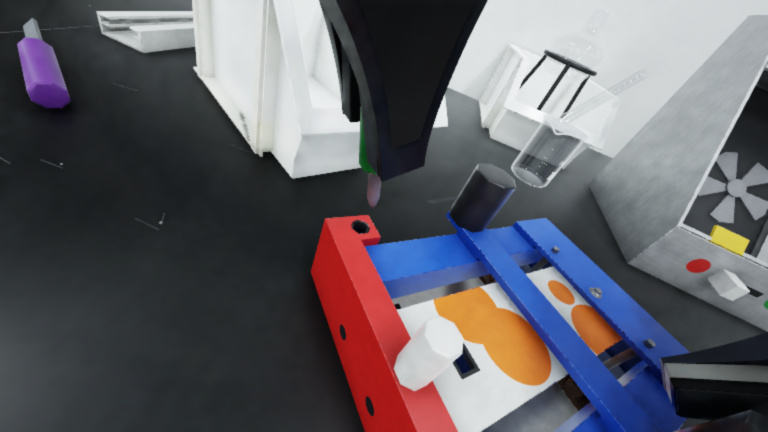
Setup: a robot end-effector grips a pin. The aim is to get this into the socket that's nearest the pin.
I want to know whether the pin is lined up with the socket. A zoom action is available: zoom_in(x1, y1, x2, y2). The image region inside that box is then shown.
zoom_in(330, 160, 430, 260)
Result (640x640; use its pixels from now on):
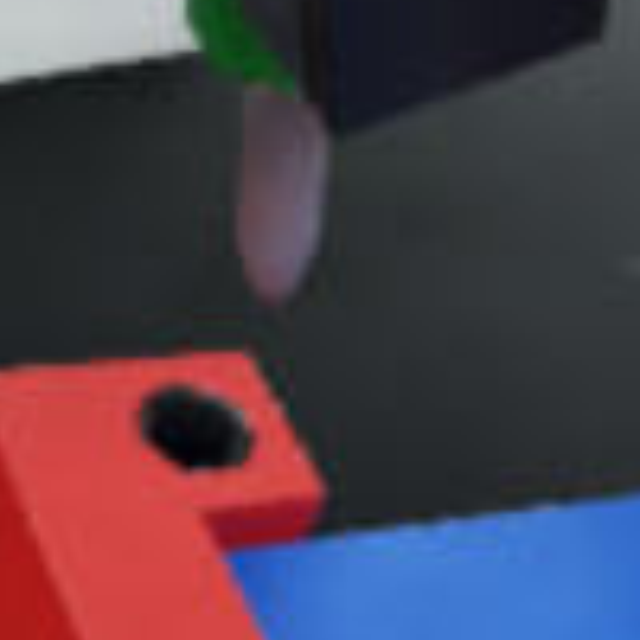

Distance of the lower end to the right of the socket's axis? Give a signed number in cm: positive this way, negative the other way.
+0.16

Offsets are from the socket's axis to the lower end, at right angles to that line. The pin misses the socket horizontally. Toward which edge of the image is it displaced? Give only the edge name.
right

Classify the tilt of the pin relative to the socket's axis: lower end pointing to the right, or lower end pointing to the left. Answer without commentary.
Right

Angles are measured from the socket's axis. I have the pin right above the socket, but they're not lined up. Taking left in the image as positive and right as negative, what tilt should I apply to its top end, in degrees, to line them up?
-12°

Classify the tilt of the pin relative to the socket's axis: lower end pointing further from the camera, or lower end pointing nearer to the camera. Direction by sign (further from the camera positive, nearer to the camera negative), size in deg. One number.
+7

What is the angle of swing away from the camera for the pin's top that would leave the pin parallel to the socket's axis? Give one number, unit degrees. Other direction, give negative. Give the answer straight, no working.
+7

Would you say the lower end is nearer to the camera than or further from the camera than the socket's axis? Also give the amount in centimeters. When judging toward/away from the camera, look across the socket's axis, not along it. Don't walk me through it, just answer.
0.89 cm further

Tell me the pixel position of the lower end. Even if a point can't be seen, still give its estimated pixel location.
[272, 289]

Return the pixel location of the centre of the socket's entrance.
[197, 427]

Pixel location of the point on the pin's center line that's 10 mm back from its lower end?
[280, 191]

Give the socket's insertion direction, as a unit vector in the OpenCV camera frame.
[-0.32, 0.72, 0.62]

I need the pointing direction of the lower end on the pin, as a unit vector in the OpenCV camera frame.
[-0.09, 0.70, 0.71]

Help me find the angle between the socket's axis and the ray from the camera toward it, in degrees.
48

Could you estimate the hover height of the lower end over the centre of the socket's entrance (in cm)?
0.84

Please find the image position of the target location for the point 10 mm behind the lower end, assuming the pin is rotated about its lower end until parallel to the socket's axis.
[311, 190]

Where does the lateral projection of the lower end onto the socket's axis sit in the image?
[227, 349]

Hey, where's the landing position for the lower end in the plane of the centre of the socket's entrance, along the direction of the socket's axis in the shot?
[242, 366]
